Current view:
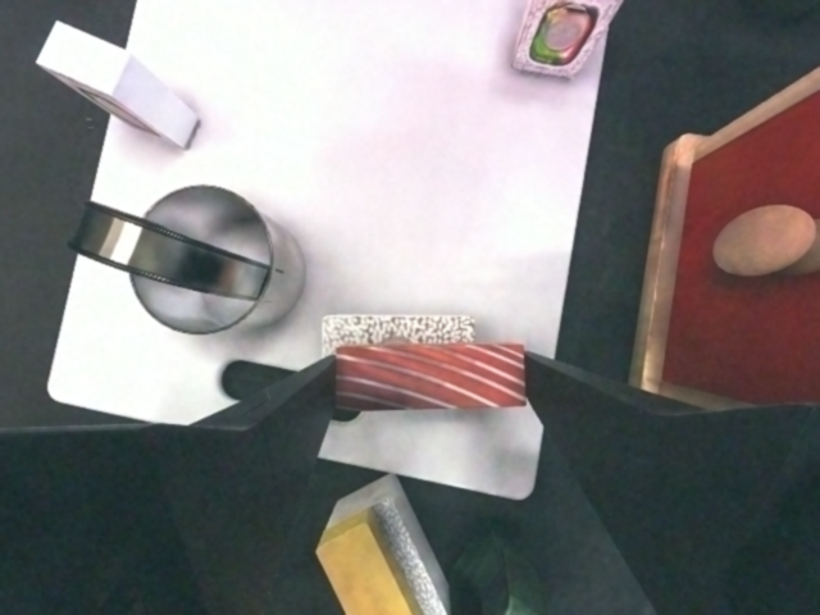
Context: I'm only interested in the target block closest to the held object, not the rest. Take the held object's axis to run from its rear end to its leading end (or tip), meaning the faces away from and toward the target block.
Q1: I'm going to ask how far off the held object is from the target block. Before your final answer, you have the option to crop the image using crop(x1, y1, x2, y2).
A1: crop(250, 150, 680, 580)
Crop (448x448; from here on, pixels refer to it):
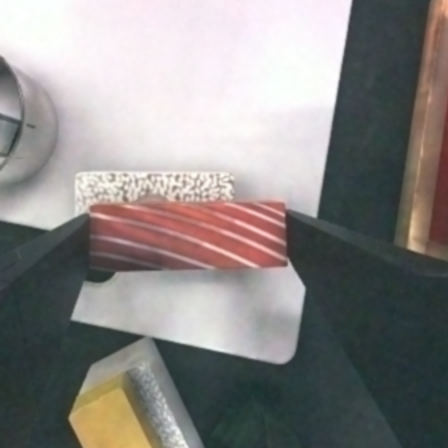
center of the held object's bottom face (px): (186, 230)
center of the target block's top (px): (154, 214)
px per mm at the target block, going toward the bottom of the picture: 2.3
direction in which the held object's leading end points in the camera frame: [-0.05, 0.05, 1.00]

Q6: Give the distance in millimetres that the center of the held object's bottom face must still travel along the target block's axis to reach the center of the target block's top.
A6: Can't tell exactly when looking along the axis: probably 1 to 14 mm. A look from the side would settle it.
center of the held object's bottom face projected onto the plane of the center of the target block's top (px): (186, 228)

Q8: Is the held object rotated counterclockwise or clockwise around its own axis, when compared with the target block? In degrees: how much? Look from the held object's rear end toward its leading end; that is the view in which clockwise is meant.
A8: counterclockwise, 0.6°

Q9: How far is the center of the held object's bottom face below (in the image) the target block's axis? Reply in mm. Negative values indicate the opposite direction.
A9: 5.7
